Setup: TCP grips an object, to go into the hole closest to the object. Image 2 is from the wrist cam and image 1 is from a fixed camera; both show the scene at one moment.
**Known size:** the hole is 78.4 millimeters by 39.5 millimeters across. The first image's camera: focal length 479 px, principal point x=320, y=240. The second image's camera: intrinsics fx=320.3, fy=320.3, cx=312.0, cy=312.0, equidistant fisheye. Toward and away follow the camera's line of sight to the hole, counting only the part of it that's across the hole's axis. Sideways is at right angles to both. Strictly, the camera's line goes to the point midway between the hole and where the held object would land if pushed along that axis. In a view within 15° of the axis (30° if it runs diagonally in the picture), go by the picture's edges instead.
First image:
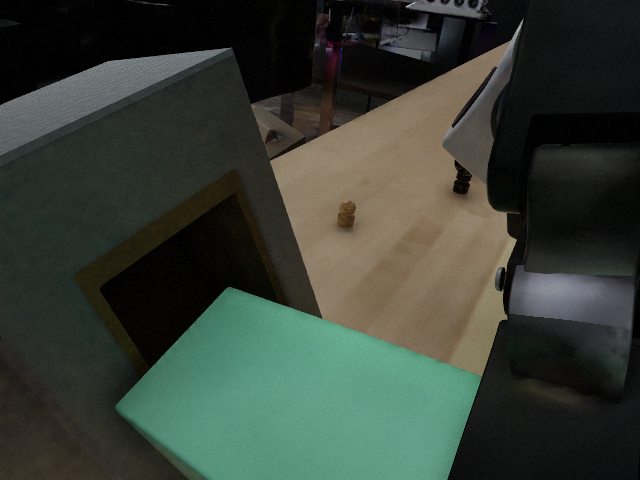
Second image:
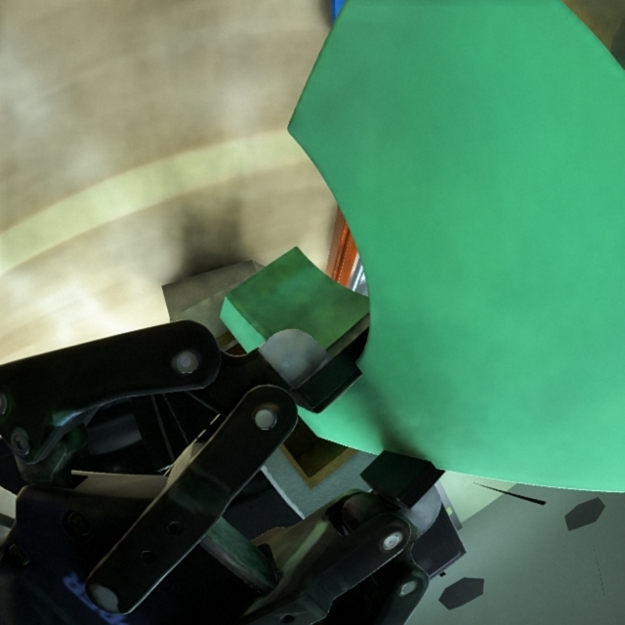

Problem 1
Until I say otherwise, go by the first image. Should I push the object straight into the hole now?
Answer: No. Twist the object 6.5° clockwise, as seen from its rear end. Move the object 15 mm up in the image and 12 mm closer to the camera. Then slide it straight in.
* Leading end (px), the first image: x=241, y=425
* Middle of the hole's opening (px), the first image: x=233, y=353
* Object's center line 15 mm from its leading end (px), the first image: x=281, y=449
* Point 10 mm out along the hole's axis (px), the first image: x=258, y=366
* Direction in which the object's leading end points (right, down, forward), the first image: [-0.77, -0.18, 0.61]
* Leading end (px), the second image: x=295, y=355
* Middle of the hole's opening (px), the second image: x=296, y=395
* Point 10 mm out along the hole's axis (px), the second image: x=303, y=395
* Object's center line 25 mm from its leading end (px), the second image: x=313, y=348
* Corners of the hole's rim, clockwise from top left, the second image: x=219, y=348, x=286, y=308, x=365, y=432, x=308, y=479
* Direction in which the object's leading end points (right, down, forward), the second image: [-0.34, 0.24, 0.91]
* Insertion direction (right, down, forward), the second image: [-0.35, 0.24, 0.90]
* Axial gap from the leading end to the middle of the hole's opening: 4 mm
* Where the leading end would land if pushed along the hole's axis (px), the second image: x=293, y=356
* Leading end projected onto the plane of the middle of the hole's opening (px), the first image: x=230, y=418
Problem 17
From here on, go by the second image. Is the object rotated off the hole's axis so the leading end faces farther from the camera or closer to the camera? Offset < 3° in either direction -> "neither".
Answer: neither
